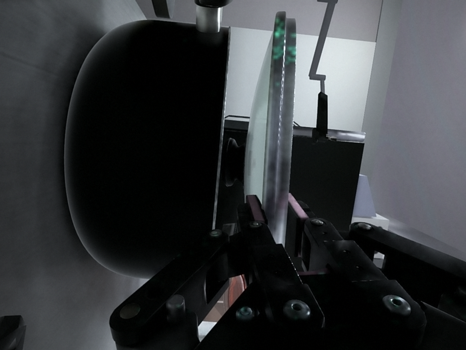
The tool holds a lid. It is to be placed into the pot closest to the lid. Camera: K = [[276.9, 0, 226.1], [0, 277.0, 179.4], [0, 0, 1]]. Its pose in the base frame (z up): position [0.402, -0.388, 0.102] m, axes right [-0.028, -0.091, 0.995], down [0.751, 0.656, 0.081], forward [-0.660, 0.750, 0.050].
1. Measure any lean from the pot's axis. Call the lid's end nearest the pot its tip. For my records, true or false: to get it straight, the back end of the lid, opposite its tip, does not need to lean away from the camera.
False

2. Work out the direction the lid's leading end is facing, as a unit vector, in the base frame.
[-0.13, 0.17, -0.98]

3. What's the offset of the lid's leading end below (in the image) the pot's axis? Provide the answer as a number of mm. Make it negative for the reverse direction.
2.2

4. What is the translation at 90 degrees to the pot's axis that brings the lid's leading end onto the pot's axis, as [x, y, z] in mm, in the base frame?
[-14.1, 10.9, 0.0]

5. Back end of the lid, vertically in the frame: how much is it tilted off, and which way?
2°, up

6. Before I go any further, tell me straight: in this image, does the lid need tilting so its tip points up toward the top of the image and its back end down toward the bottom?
Yes
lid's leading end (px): [221, 162]
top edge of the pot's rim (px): [227, 41]
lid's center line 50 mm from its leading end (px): [273, 164]
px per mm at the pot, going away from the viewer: 0.0
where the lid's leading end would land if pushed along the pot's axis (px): [218, 161]
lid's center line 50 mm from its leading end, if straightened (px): [272, 166]
